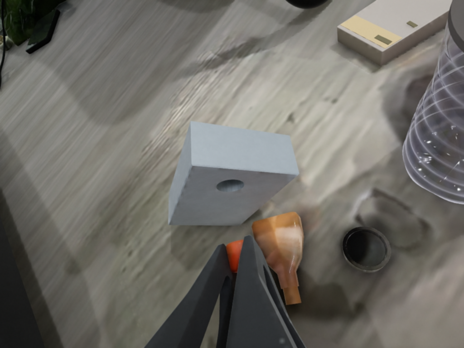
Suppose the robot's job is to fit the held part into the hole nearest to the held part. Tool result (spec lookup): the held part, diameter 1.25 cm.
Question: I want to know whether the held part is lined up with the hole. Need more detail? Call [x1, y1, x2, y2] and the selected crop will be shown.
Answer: [180, 170, 310, 300]
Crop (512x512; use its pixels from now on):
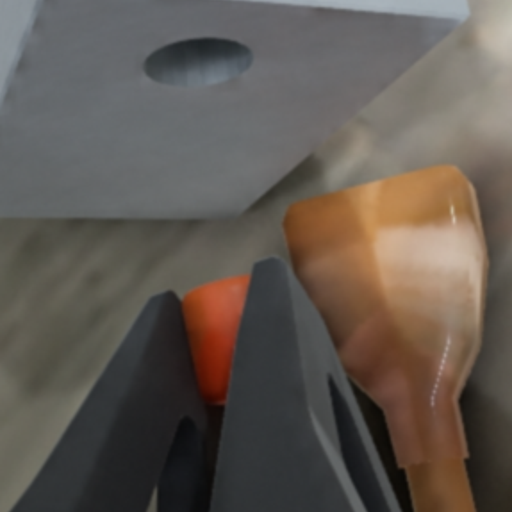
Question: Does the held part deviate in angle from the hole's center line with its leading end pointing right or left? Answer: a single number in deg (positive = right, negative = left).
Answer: -6
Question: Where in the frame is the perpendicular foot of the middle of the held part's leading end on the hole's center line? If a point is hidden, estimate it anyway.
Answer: (220, 271)
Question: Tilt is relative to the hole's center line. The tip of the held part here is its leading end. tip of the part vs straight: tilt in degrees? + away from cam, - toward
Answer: -3°
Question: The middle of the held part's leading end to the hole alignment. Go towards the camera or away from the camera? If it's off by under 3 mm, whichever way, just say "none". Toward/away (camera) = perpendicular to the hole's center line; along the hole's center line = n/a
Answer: Towards
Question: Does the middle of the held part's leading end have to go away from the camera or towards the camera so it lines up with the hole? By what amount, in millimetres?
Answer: Towards, 7.9 mm
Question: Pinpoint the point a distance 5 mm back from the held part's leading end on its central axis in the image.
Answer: (236, 325)
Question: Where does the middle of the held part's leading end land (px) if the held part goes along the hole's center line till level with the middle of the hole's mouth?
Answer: (207, 86)
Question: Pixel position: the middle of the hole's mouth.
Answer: (198, 63)
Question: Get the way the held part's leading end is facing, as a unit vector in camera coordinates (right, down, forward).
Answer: [-0.20, -0.88, 0.43]
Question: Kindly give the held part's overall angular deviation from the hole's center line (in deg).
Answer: 6°
